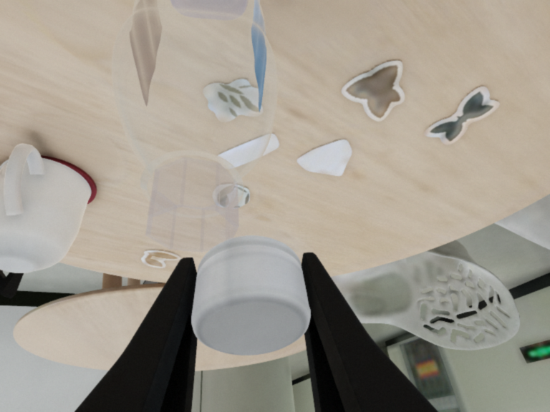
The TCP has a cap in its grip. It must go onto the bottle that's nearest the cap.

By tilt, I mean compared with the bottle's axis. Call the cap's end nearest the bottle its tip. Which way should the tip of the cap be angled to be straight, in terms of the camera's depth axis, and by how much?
Toward the camera, 13.7°
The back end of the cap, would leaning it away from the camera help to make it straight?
Yes
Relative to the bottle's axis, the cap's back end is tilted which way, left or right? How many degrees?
2.0 degrees left
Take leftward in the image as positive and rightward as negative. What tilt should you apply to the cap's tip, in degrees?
2.0°
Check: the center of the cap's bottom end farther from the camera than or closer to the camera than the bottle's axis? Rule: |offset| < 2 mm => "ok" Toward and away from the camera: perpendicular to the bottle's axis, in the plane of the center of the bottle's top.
Farther
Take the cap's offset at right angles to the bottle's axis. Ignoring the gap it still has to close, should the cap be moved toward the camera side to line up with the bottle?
Yes
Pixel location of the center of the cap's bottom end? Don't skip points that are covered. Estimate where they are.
[250, 267]
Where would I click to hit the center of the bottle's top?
[192, 230]
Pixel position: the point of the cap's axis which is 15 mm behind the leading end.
[251, 308]
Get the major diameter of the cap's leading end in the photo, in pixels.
99
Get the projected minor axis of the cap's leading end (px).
63
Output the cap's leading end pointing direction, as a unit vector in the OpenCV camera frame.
[-0.09, -0.65, 0.76]
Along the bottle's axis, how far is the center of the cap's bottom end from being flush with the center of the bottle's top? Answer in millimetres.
6.4 mm
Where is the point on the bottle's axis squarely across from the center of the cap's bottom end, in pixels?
[191, 250]
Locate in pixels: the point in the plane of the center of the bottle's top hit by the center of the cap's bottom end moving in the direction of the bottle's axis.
[249, 249]
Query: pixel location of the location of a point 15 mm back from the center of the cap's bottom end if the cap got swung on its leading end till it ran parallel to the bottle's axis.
[252, 314]
